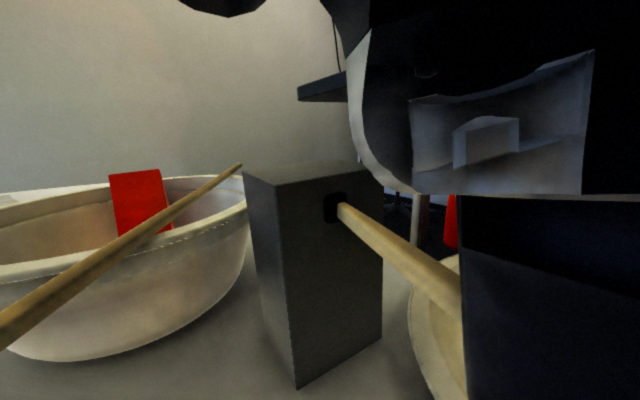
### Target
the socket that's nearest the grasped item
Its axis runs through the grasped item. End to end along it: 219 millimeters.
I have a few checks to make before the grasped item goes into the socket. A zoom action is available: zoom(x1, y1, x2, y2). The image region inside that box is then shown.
zoom(310, 170, 420, 280)
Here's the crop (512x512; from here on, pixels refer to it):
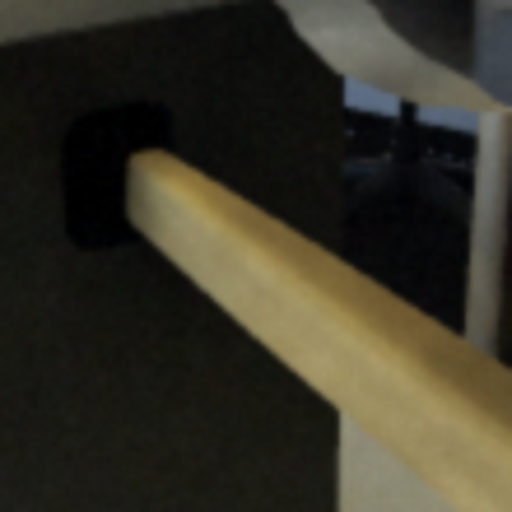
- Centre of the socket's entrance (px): (120, 174)
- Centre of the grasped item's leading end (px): (146, 186)
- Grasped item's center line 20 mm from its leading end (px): (286, 291)
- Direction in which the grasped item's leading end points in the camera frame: [-0.29, -0.24, 0.93]
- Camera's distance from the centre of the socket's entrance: 8.4 cm
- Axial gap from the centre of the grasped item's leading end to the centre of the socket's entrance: 3.7 mm
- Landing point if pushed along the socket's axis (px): (116, 173)

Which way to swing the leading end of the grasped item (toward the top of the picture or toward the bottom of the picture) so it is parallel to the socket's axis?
Down

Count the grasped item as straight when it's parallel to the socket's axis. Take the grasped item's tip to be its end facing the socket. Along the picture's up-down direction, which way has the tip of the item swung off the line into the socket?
Upward

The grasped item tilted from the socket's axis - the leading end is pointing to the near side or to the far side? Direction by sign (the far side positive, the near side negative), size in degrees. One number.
12

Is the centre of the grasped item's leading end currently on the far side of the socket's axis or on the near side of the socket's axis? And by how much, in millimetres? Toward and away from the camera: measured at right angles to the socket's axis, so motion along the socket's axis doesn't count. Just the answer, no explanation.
0.4 mm to the near side
